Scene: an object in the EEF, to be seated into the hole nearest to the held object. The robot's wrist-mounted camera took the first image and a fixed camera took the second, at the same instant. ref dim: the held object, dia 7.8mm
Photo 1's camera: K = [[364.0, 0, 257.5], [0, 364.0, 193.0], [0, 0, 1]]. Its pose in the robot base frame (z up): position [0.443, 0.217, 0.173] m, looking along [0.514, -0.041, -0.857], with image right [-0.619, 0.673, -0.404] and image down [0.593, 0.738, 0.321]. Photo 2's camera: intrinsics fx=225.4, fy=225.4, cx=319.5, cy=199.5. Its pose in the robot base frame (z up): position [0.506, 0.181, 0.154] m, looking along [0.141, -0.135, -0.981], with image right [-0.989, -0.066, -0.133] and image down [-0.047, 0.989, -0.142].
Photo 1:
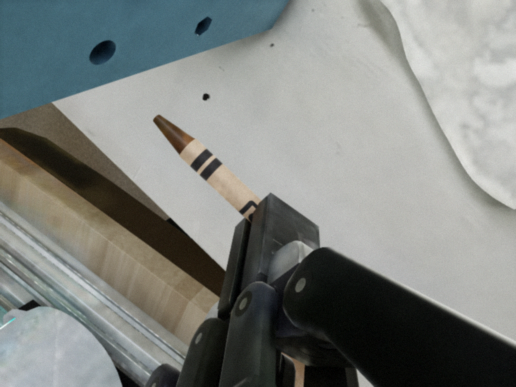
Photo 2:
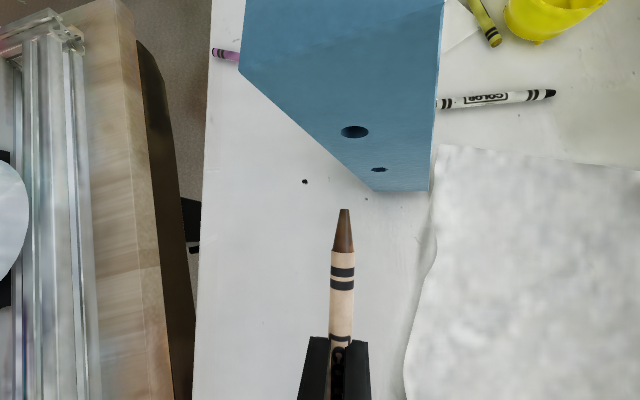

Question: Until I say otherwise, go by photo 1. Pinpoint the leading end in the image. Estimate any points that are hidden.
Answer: (155, 117)
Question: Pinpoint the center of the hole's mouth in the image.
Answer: (102, 52)
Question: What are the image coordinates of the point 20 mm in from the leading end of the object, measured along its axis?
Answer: (202, 161)
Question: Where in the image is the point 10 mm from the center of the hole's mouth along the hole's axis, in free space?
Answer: (124, 75)
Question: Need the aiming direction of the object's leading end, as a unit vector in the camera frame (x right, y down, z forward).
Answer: [-0.73, -0.69, -0.06]
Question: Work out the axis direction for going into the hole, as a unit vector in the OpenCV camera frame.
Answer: [-0.68, -0.73, 0.05]
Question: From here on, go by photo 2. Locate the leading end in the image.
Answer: (344, 208)
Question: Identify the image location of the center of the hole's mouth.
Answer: (354, 132)
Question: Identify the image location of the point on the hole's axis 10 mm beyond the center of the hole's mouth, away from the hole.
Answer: (353, 161)
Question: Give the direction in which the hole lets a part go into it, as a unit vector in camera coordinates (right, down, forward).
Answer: [0.06, -0.99, 0.14]
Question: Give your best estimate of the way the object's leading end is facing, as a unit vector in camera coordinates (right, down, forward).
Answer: [0.04, -1.00, 0.01]
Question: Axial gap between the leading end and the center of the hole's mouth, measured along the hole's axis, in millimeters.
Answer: 26.1 mm
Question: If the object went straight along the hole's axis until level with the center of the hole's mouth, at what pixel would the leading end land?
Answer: (347, 133)
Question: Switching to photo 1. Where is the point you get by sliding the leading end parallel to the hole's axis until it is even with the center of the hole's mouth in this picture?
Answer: (101, 58)
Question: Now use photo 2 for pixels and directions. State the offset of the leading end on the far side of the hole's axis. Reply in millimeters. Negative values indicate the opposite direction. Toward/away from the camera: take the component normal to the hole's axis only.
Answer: 0.5
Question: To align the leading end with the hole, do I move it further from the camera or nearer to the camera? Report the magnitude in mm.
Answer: 0.5 mm nearer
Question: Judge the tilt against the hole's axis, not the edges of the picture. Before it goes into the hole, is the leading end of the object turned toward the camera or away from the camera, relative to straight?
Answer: toward
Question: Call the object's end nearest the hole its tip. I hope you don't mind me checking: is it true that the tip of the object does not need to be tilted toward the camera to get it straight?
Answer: Yes
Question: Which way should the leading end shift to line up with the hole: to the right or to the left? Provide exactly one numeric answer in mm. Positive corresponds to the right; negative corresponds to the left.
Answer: 2.2
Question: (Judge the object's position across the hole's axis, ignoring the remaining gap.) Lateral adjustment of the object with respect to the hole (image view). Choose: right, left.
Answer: Right
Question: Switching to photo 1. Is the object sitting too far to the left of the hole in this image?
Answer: Yes
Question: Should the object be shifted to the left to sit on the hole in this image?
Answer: No
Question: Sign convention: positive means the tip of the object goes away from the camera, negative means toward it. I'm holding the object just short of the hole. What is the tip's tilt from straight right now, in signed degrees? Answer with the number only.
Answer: -6
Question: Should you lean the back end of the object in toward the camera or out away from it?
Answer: toward
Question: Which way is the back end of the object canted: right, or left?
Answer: It's canted right.
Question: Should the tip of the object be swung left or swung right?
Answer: It should be swung right.
